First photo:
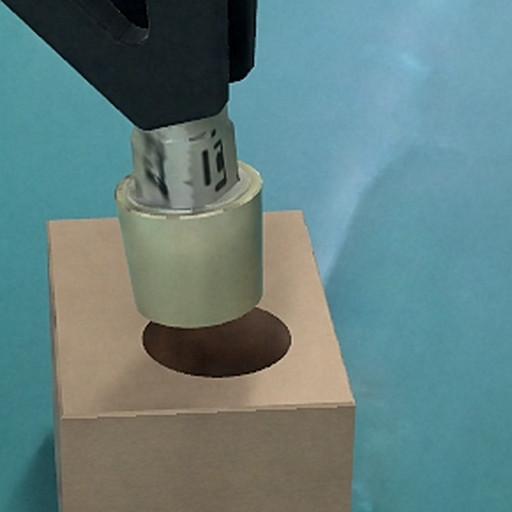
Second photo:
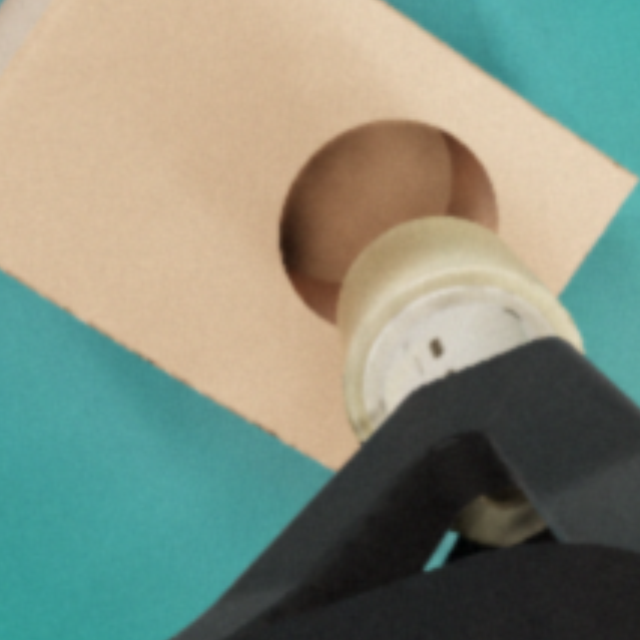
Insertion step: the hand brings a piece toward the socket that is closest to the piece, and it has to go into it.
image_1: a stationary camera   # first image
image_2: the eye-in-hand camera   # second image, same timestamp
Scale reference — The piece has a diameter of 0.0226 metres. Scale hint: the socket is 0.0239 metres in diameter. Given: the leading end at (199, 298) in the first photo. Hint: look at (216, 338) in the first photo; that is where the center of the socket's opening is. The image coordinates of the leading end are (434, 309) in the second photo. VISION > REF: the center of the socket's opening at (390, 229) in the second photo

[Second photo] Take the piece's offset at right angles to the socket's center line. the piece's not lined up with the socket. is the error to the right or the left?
to the right
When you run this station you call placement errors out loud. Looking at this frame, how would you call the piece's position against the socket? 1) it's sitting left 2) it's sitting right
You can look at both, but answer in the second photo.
2
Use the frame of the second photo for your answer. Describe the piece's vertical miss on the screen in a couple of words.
Too far down
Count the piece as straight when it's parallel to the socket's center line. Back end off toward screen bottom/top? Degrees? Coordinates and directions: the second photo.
Toward screen bottom, 2°
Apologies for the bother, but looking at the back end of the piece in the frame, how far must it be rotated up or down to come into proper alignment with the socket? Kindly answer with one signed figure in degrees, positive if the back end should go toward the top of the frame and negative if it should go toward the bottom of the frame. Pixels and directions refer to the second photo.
+2°
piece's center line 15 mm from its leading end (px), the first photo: (190, 212)
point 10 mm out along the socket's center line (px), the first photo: (217, 284)
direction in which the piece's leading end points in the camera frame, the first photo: [0.10, 0.88, 0.47]
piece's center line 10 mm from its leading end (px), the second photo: (449, 345)
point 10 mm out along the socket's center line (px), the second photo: (412, 256)
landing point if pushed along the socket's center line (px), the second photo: (410, 279)
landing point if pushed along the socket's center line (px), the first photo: (198, 355)
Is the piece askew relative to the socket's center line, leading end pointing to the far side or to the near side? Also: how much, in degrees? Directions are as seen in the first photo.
3° to the near side
